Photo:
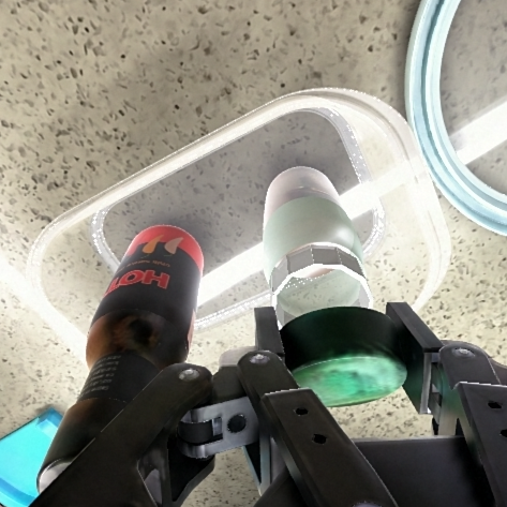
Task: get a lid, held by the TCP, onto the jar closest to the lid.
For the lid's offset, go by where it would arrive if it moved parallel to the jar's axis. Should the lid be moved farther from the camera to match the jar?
No
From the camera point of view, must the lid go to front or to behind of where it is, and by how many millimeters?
To front, 7.3 mm
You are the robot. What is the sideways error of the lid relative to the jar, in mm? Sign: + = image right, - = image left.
+2.1 mm
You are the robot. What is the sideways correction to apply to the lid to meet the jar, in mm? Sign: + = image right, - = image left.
-2.1 mm
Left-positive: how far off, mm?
-2.1 mm
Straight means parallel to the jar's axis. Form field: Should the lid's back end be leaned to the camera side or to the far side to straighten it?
The back end should be leaned 23.0° to the camera side.
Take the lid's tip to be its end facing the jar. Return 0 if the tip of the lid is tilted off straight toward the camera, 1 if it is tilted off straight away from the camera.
0
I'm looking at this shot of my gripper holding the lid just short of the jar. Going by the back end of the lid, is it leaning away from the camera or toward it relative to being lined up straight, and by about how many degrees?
Away from the camera, 23.0°
